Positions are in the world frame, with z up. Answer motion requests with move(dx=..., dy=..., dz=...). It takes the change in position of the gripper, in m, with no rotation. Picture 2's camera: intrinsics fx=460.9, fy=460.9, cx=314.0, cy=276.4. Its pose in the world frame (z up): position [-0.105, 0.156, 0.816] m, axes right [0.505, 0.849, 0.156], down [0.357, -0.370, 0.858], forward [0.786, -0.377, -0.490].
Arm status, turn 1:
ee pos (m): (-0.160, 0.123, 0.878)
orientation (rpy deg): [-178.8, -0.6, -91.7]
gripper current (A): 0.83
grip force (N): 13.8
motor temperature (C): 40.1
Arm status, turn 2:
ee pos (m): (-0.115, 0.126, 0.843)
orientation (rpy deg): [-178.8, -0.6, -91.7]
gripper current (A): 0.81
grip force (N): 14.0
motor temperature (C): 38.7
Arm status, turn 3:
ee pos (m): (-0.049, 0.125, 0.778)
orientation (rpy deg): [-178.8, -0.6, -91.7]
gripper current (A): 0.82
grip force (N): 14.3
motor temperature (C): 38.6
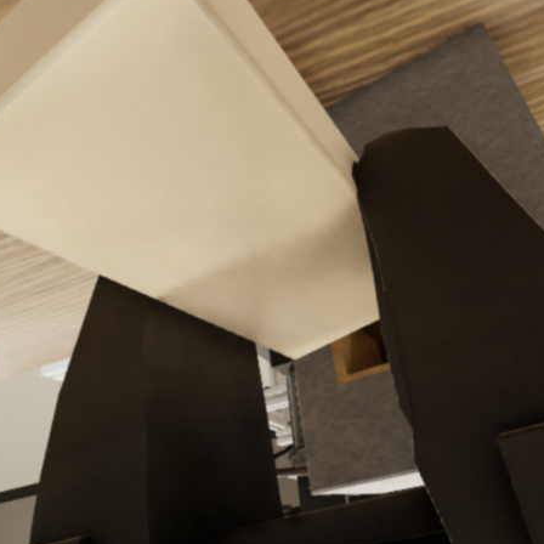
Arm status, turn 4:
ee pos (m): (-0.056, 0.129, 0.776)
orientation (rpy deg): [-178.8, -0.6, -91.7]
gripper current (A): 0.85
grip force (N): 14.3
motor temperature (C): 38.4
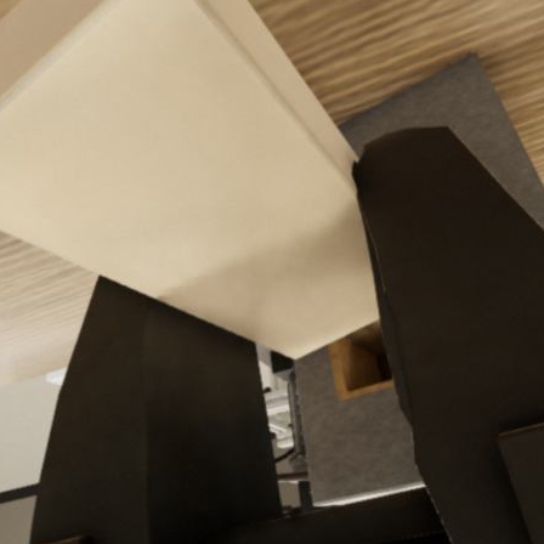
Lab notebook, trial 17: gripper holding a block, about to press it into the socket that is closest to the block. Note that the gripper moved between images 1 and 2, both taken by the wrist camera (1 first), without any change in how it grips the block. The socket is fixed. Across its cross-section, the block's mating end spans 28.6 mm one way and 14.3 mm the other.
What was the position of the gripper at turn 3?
(-0.049, 0.125, 0.778)
